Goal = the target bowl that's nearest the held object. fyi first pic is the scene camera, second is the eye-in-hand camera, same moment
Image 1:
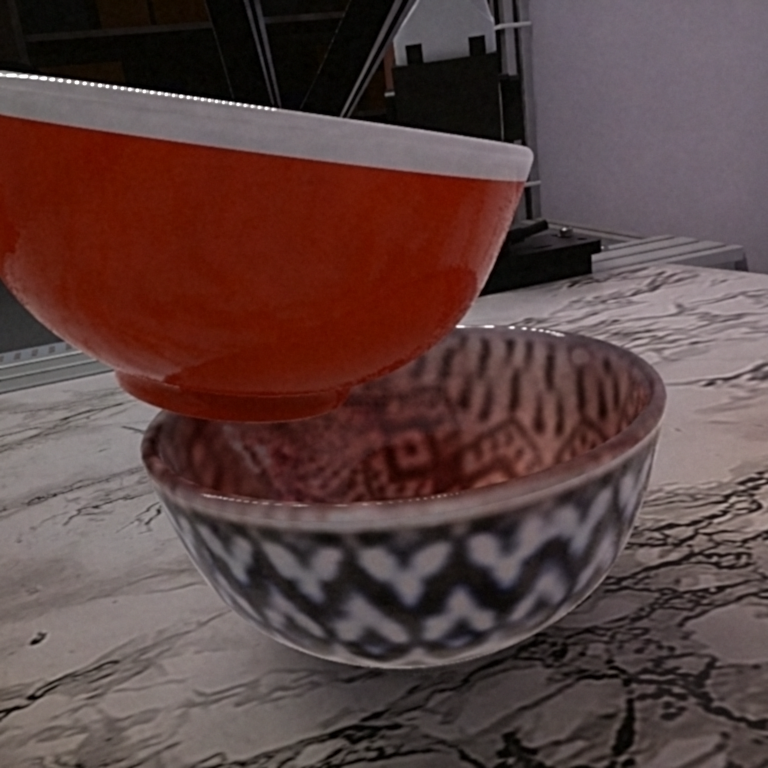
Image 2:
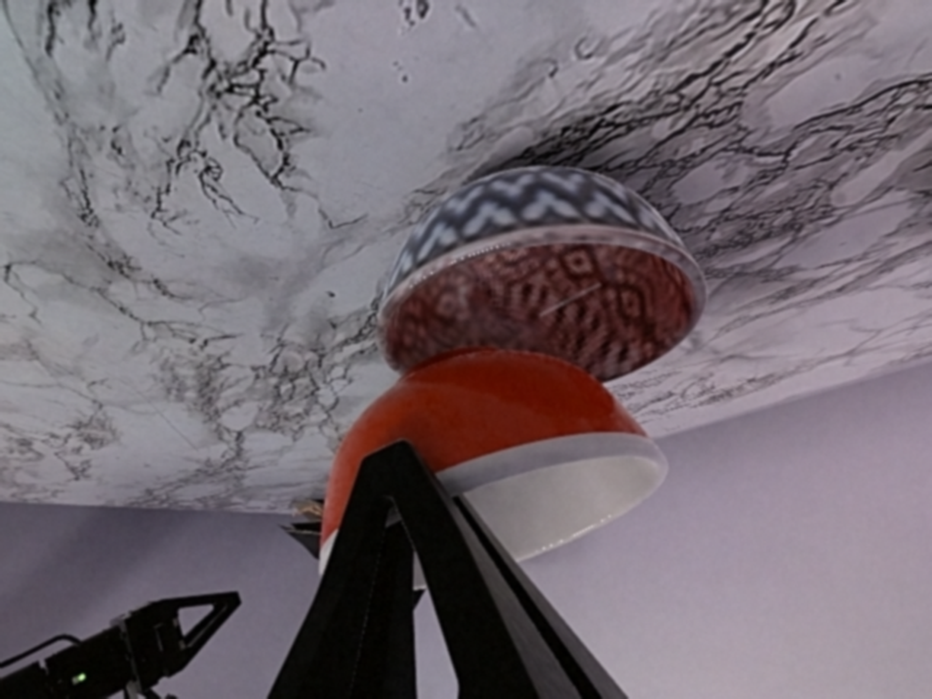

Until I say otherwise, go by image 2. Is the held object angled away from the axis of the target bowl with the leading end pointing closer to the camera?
No

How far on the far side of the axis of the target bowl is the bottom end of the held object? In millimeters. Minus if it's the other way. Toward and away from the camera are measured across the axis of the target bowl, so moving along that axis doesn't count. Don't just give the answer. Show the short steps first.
Image 2: leading end at (455, 386), target bowl at (536, 342)
Image 1: leading end at (235, 382), target bowl at (398, 390)
Let g be the gap along the axis, d the offset away from image 2's camera, and s the offset to the right in image 2
s ≈ -33.6 mm
In image 2 it looks 12.4 mm out along the axis: 0.89 g + 0.45 d + 0.05 s = 12.4
In image 1 it looks 6.5 mm out along the axis: 0.95 g - 0.29 d - 0.14 s = 6.5
Solving: g = 7.1 mm, d = 17.2 mm
Final answer: 17.2

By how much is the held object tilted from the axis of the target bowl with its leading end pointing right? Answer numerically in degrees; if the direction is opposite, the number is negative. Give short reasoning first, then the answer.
Leading end at (455, 386)
50 mm back along its center line: (492, 505)
If it were straight, that would be at (462, 514)
The difference has a component of 31.4 px right
At about 2.83 px/mm, that's 31.4 / 2.83 = 11.1 mm
Its back end leans asin(11.1 / 50) = 13° that way, so its leading end points left
Final answer: -13
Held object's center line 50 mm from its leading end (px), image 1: (253, 162)
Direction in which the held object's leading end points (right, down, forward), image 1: [-0.13, 0.95, 0.29]
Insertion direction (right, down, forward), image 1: [0.12, 0.94, 0.31]
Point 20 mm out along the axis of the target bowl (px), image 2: (544, 391)
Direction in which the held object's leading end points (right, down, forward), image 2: [-0.27, -0.79, 0.56]
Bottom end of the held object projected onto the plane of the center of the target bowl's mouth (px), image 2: (454, 370)
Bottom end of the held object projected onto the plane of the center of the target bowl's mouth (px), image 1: (240, 410)
